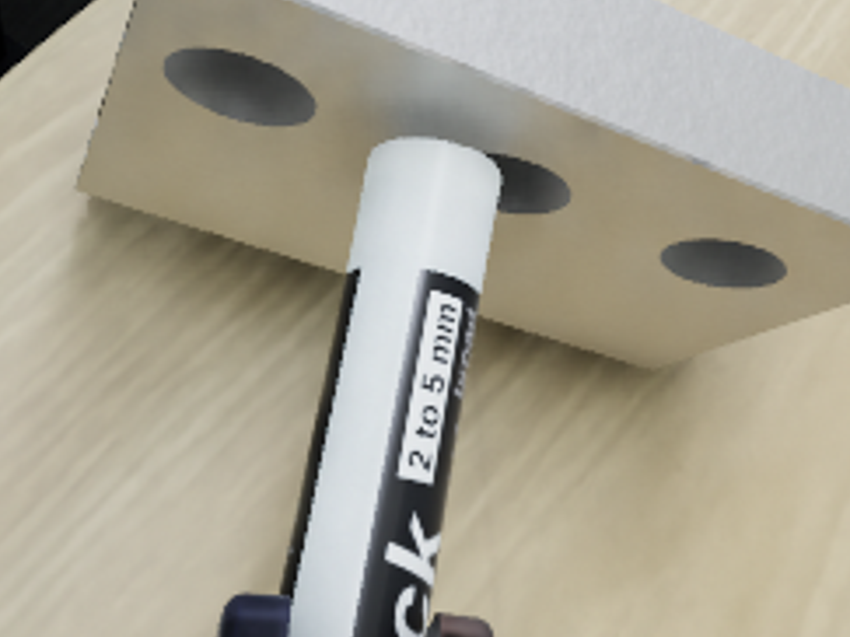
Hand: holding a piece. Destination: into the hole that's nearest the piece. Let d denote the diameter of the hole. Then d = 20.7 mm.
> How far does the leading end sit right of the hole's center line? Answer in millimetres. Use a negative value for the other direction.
-10.0

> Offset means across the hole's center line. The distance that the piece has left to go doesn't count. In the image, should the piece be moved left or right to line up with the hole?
Right

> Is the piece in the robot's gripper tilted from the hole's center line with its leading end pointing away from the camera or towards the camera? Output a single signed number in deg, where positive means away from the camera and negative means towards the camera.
0

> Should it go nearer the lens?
No

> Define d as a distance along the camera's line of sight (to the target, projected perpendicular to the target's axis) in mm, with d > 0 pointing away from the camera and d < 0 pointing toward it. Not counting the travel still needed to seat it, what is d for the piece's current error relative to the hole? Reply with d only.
-9.5

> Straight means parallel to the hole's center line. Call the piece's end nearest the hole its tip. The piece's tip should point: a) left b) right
b

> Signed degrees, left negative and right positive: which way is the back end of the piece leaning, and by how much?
+3°

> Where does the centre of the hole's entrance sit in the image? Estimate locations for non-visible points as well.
(503, 185)

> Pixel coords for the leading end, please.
(436, 166)

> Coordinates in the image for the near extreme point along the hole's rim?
(512, 156)

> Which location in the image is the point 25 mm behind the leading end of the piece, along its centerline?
(403, 341)

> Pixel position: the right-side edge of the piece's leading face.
(501, 177)

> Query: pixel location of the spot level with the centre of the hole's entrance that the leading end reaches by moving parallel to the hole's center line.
(441, 143)

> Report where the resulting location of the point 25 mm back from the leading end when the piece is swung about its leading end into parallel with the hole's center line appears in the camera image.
(392, 339)

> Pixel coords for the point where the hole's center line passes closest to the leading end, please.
(498, 207)

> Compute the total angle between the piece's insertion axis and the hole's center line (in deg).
3
